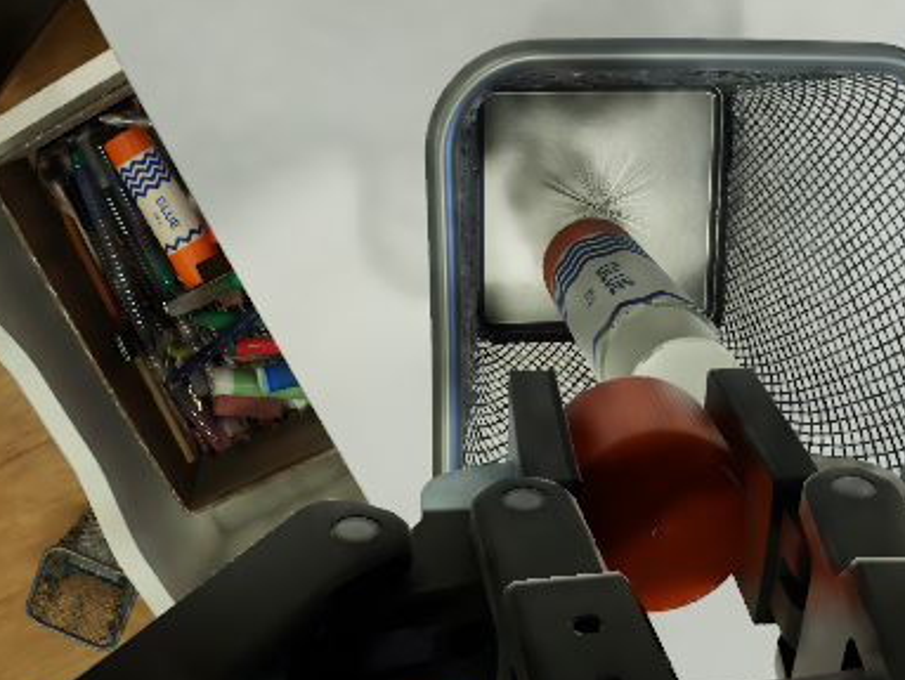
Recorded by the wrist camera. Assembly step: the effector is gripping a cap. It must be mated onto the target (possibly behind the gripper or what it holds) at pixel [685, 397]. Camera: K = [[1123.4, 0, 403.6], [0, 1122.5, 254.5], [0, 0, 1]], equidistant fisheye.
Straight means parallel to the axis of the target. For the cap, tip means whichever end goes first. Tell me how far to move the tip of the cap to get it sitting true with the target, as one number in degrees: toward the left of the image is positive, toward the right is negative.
3°
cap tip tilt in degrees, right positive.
3
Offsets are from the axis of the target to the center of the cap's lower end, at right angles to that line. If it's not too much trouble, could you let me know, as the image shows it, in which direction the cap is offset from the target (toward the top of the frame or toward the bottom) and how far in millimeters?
Toward the top of the frame, 4.7 mm
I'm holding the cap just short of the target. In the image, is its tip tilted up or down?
Down
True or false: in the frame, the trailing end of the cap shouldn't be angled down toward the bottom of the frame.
False
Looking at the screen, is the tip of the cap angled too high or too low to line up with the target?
Too low
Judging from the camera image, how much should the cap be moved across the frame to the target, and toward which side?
19.1 mm toward the right
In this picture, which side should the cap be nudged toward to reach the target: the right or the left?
It should be nudged toward the right.
